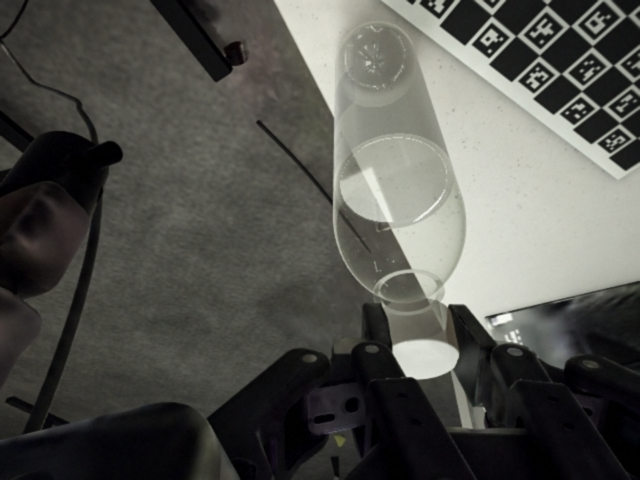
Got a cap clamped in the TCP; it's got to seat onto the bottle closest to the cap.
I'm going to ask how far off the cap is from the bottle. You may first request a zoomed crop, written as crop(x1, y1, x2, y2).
crop(260, 140, 540, 420)
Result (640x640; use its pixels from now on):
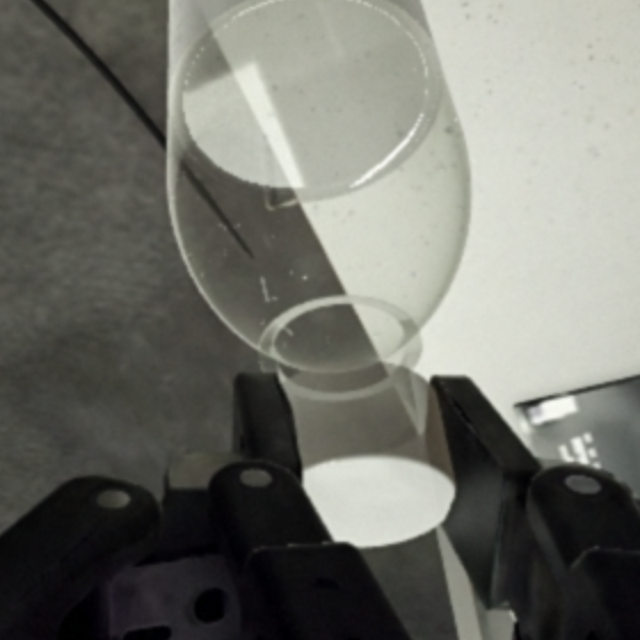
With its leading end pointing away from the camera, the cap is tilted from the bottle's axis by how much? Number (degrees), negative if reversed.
-1
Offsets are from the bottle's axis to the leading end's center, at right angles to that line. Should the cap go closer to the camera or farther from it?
Farther
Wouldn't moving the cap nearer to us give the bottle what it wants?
No
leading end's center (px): (349, 411)
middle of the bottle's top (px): (340, 355)
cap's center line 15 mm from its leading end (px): (361, 490)
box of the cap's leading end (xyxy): [263, 360, 438, 457]
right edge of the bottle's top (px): (423, 346)
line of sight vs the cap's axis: 57°
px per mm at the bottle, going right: 5.0
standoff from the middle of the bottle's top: 0.0269 m
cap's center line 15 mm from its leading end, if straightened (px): (361, 489)
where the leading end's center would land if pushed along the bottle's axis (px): (332, 293)
